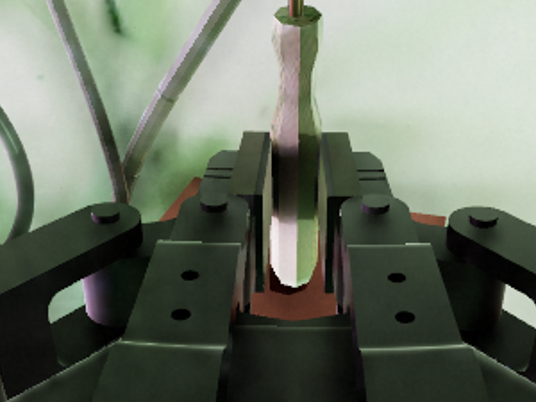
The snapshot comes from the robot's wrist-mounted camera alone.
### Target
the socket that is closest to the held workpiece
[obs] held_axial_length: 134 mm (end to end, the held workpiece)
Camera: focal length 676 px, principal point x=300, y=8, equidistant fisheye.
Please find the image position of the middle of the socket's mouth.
x=286, y=278
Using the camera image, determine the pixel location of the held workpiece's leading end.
x=294, y=272
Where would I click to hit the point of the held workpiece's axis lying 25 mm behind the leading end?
x=294, y=203
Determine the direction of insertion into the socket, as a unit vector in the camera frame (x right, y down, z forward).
[-0.01, 0.95, 0.31]
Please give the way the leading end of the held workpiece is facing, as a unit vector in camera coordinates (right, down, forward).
[-0.01, 0.90, 0.43]
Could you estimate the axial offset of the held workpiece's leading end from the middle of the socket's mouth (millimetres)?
8.3
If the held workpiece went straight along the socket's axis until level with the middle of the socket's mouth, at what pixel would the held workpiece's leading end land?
x=294, y=294
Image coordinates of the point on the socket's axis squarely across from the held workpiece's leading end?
x=286, y=256
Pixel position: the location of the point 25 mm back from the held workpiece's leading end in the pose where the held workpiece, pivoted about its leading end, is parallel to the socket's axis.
x=294, y=195
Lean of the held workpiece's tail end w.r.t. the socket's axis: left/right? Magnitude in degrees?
0.0°
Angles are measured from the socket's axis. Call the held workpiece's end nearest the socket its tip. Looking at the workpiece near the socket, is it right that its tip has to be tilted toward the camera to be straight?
Yes
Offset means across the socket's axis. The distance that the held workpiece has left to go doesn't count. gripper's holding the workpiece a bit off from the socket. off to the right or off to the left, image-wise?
to the right
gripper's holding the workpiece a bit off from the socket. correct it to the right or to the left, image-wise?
to the left
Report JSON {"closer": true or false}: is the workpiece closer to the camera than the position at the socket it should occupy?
{"closer": true}
